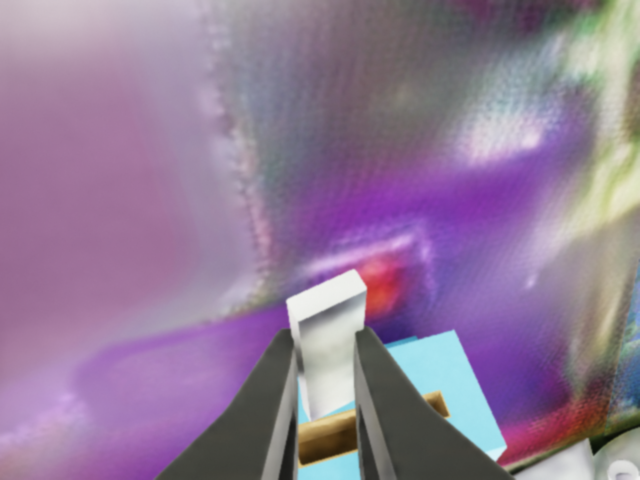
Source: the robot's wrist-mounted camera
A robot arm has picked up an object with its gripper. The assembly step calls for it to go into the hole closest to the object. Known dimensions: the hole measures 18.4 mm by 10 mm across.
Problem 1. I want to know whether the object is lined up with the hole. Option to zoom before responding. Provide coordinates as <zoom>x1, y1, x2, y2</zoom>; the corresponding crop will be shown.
<zoom>200, 270, 410, 480</zoom>
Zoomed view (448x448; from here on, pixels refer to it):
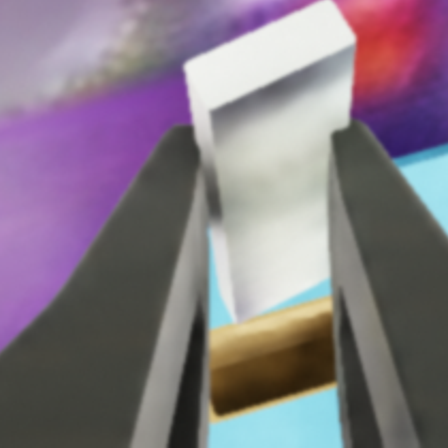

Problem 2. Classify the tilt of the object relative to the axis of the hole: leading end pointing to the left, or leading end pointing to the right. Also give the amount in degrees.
1° left

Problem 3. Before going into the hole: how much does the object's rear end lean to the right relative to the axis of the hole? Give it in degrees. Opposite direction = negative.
1

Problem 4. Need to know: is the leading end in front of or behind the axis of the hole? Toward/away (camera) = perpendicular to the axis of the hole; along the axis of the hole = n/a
behind

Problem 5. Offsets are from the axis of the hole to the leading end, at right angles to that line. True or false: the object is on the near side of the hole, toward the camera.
False

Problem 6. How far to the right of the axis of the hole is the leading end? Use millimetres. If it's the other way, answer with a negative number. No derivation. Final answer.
0.9

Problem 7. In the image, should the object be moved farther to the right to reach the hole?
No

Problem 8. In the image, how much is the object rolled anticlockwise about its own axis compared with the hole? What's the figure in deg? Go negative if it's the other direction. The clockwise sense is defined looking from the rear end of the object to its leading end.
11

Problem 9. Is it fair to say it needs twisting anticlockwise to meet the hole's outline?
No

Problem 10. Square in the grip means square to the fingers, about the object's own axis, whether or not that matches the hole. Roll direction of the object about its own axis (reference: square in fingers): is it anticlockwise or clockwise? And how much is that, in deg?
26° anticlockwise
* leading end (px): (277, 281)
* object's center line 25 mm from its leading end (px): (276, 198)
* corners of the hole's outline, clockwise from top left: (194, 338), (335, 298), (359, 375), (214, 418)
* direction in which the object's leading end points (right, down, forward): [0.02, 0.56, 0.83]
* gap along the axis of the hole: 17.7 mm
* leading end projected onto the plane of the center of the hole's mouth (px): (281, 329)
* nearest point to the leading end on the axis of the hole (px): (272, 311)
